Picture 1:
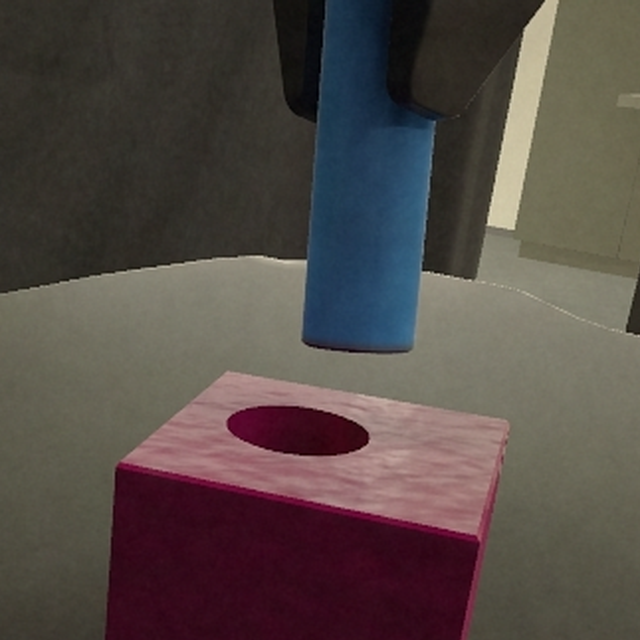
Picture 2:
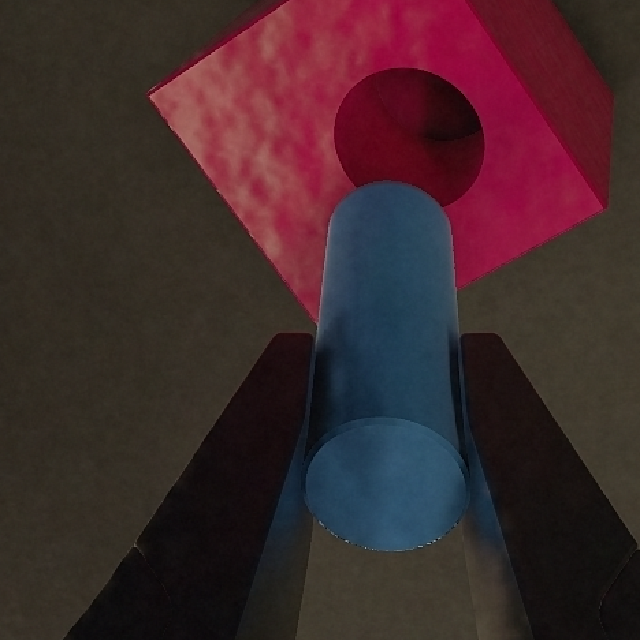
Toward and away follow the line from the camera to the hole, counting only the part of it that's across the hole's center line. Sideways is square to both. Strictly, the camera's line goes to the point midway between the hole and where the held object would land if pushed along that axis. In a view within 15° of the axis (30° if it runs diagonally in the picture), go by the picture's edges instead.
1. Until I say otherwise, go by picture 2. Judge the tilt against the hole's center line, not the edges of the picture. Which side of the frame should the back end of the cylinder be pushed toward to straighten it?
Left
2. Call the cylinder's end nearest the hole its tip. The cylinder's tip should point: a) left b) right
b
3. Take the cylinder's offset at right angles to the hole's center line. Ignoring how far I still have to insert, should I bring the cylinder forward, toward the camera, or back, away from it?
I should bring it forward.
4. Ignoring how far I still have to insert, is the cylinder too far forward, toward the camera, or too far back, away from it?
It's too far back.
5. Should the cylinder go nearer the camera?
Yes
